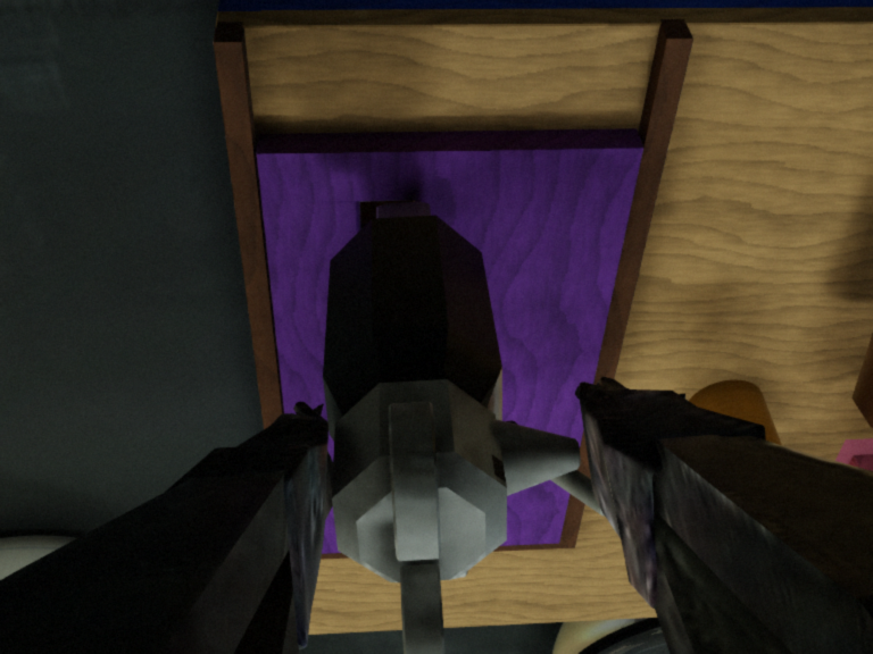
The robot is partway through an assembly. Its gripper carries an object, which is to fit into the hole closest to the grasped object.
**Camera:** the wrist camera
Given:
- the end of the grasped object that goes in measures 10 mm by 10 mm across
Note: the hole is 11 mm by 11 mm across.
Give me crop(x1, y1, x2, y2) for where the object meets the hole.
crop(270, 100, 580, 410)
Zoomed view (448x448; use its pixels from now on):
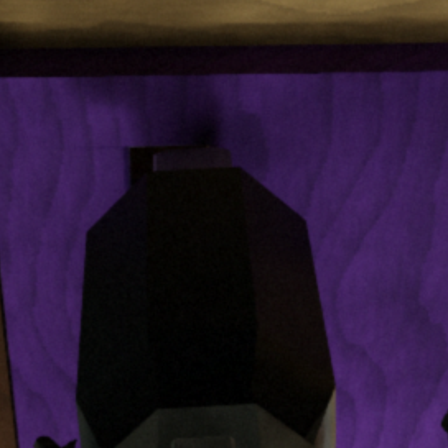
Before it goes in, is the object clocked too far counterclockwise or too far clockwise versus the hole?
counterclockwise
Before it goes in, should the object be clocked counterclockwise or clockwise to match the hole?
clockwise
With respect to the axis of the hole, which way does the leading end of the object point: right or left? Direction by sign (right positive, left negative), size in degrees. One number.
0.8
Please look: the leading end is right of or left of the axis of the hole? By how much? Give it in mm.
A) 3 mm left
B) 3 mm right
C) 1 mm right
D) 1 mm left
B
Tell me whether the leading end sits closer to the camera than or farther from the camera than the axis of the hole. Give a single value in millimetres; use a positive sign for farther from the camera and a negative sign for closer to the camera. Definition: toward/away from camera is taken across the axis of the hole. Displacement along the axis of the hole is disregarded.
-4
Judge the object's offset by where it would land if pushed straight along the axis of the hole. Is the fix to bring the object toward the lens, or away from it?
Away from the lens, 4 mm.
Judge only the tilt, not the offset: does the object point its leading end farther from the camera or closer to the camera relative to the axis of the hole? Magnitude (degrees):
12.2 degrees farther
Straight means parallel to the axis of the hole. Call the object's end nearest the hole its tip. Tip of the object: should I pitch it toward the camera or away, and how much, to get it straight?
Toward, 12.2°
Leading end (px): [193, 171]
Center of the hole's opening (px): [170, 181]
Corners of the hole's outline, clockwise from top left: [127, 149], [214, 147], [212, 213], [128, 214]
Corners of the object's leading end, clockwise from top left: [160, 145], [222, 142], [224, 196], [164, 199]
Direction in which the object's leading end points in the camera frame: [-0.05, -0.55, 0.83]
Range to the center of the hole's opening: 21.0 cm
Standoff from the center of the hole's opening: 3 mm
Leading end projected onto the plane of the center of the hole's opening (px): [191, 155]
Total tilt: 12.3 degrees
